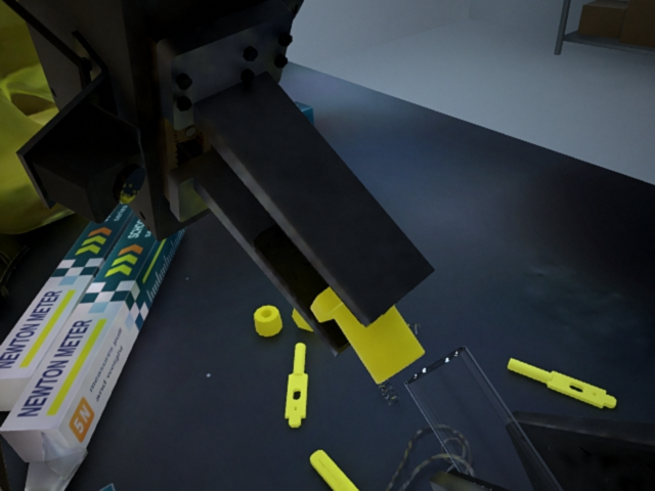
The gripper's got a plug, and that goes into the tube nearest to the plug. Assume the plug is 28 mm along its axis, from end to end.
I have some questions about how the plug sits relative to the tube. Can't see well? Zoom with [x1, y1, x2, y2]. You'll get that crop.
[280, 290, 480, 490]
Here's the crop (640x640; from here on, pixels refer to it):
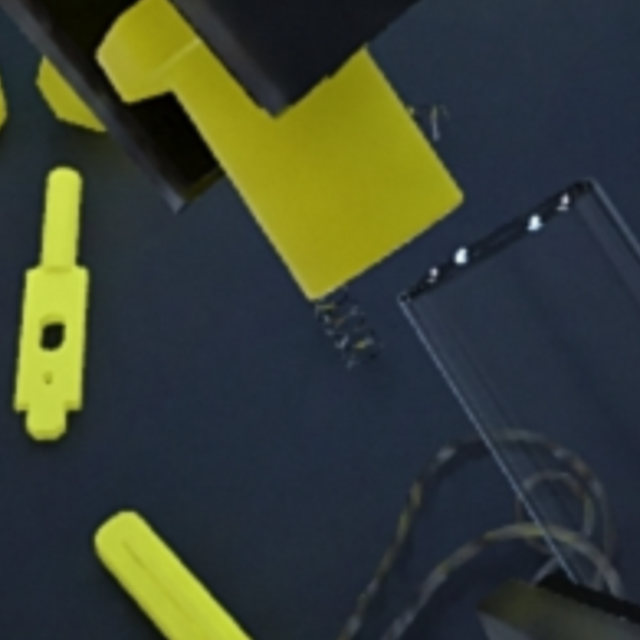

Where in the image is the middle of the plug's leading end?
[388, 251]

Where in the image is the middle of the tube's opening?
[494, 236]

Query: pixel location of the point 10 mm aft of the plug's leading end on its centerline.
[323, 152]

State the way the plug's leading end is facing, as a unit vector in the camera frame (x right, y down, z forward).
[0.54, 0.80, -0.26]

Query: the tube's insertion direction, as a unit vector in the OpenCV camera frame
[0.51, 0.82, -0.26]

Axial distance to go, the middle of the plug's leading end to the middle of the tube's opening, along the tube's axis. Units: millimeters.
3.3 mm

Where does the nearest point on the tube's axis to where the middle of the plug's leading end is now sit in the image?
[471, 201]

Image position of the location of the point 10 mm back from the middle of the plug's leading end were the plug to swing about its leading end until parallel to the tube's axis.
[325, 150]

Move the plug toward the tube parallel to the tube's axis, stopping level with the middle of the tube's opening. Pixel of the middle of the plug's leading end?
[409, 285]

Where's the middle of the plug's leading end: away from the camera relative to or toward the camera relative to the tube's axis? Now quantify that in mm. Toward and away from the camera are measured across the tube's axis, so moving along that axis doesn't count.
Unclear from this view: somewhere between 1.0 mm toward and 19.0 mm away. I'd look again from closer, or from another side.

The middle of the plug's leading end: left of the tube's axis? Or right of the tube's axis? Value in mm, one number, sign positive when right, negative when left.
-8.1

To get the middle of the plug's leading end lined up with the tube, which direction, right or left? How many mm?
right, 8.1 mm
